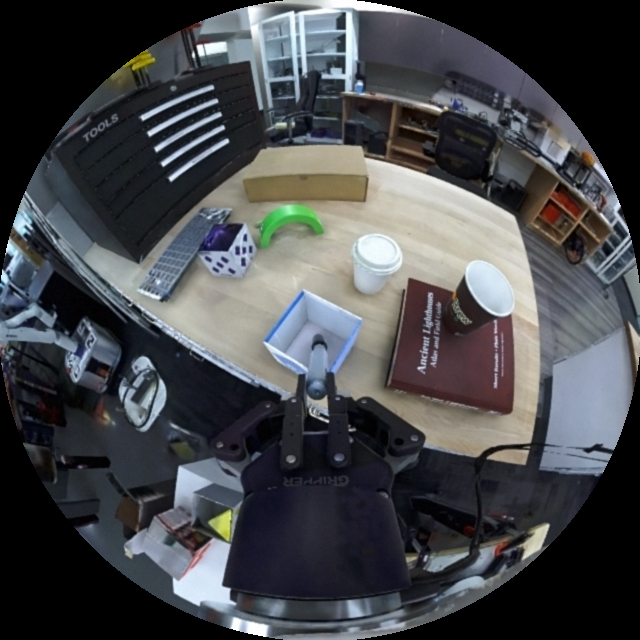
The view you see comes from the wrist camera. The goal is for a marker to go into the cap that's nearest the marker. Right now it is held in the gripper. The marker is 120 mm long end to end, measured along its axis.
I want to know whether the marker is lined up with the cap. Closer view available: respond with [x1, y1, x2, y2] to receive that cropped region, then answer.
[260, 300, 360, 400]
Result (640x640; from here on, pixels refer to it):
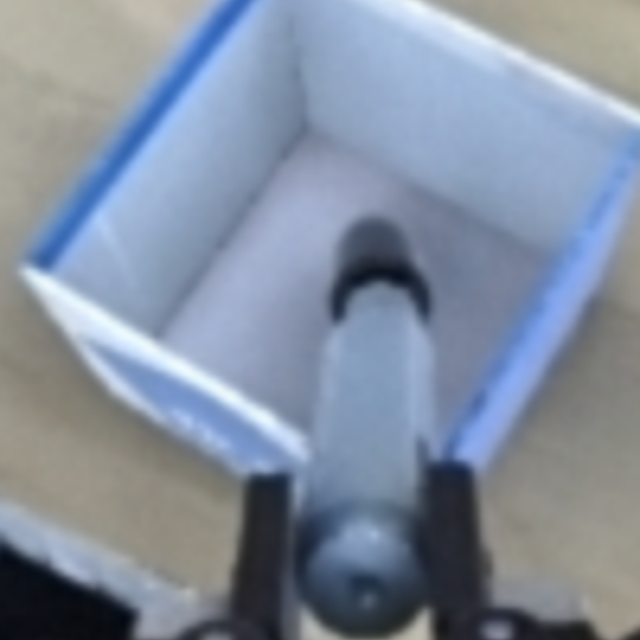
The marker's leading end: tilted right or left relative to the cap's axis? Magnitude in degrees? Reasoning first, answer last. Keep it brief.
Leading end at [380, 317]
50 mm back along its center line: [374, 406]
If it were straight, that would be at [391, 411]
The difference has a component of 16.1 px left
At about 5.55 px/mm, that's 16.1 / 5.55 = 2.9 mm
Its tail end leans asin(2.9 / 50) = 3° that way, so its leading end points right
=> right, 3 degrees
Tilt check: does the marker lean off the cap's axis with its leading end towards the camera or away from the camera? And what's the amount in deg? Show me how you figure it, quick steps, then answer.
If it were straight, the marker would be seen about 20° from end-on
It's seen about 19° from end-on
Its tail end leans 20 - 19 = 1° towards the camera, so its leading end points away from the camera
=> away, 1 degree
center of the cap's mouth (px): [380, 304]
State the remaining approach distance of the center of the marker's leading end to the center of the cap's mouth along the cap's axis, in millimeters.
Hard to tell from this far: roughly 0 to 30 mm. A closer look would settle it.
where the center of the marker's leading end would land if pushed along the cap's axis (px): [379, 304]
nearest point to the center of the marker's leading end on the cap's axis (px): [382, 317]
